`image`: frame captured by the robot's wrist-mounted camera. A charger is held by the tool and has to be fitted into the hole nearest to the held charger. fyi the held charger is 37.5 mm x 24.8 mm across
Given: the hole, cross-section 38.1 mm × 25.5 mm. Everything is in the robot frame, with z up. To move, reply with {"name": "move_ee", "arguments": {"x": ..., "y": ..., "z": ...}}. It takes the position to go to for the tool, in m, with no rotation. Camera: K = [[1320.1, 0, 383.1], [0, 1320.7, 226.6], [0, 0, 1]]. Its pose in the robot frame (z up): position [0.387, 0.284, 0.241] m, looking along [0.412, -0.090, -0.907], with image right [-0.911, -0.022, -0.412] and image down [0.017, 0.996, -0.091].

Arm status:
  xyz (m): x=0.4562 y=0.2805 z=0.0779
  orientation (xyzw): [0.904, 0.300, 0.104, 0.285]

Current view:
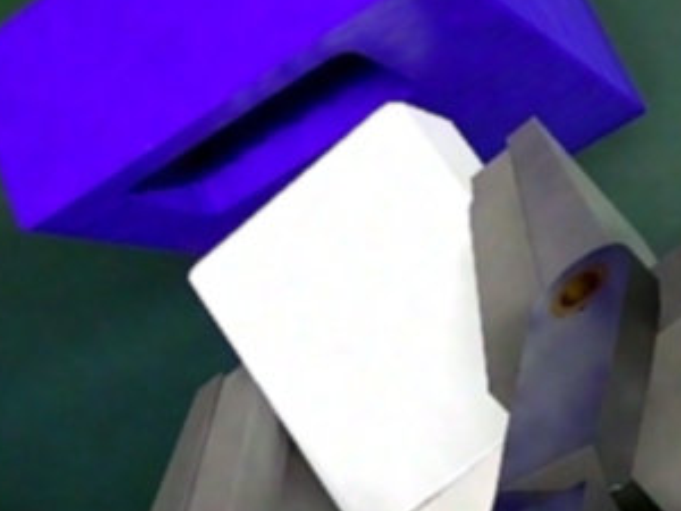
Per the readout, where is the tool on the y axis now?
0.2805 m

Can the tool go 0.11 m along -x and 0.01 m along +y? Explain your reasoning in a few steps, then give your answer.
Now at x=0.4562 y=0.2805 z=0.0779
Move by x=-0.1100 y=0.0100 z=0.0000
x: 0.4562 - 0.1100 = 0.3462
y: 0.2805 + 0.0100 = 0.2905
z: 0.0779 + 0.0000 = 0.0779
Answer: {"name": "move_ee", "arguments": {"x": 0.3462, "y": 0.2905, "z": 0.0779}}
